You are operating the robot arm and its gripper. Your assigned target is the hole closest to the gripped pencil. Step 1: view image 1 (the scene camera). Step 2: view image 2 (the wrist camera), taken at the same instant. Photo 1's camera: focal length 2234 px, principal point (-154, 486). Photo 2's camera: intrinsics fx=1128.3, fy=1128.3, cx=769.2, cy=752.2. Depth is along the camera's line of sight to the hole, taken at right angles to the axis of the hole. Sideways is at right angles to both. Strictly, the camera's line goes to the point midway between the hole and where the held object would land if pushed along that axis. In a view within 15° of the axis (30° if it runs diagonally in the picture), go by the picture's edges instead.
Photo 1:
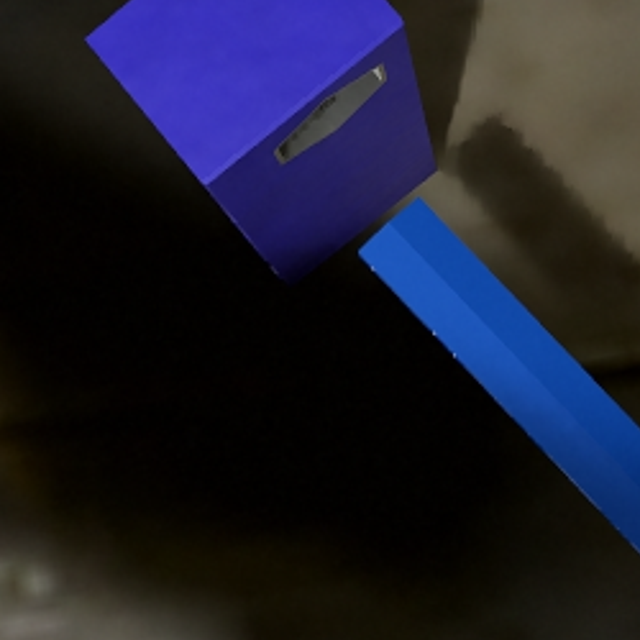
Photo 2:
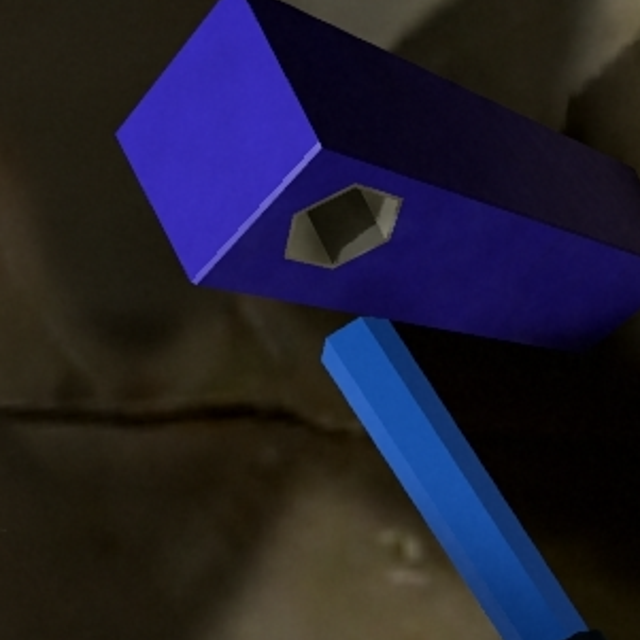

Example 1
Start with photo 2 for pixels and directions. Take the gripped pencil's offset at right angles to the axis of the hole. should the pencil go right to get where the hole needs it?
yes
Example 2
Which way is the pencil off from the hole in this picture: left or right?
left
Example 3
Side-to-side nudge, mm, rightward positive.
4.9 mm
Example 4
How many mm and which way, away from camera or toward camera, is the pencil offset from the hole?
1.7 mm toward the camera.
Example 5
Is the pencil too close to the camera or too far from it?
Too close
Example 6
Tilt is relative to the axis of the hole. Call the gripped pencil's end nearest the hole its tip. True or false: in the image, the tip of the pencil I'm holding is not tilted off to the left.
False
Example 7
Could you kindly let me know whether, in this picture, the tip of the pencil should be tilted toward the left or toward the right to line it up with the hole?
The tip should be tilted toward the right.
